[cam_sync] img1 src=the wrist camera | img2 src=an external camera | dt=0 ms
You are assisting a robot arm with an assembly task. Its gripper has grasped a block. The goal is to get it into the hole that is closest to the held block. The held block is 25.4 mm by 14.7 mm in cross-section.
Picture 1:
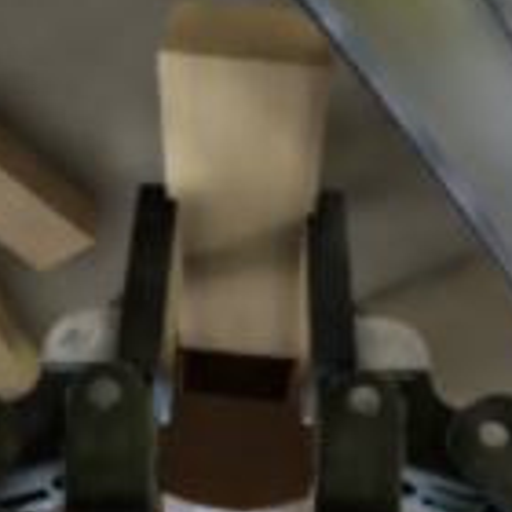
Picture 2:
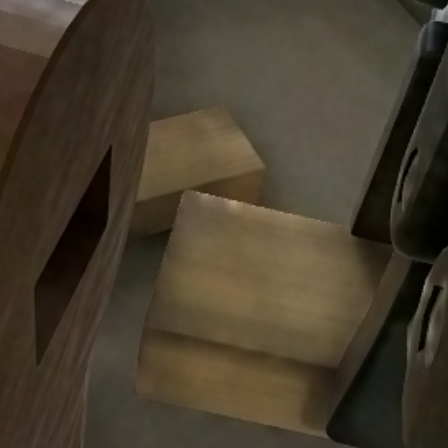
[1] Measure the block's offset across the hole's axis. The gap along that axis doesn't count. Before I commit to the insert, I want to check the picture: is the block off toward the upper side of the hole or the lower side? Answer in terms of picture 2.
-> It's off toward the lower side in the picture.

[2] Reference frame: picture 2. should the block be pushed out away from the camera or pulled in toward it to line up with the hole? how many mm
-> pulled in toward the camera, 3 mm

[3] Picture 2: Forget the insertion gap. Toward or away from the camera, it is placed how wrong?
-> Too far away from the camera

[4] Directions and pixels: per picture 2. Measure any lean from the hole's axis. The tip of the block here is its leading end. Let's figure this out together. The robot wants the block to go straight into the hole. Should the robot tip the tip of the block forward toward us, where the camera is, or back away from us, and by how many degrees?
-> Back away from us, 3 degrees.

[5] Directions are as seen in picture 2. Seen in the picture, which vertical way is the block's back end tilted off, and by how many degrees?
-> Up, 3°
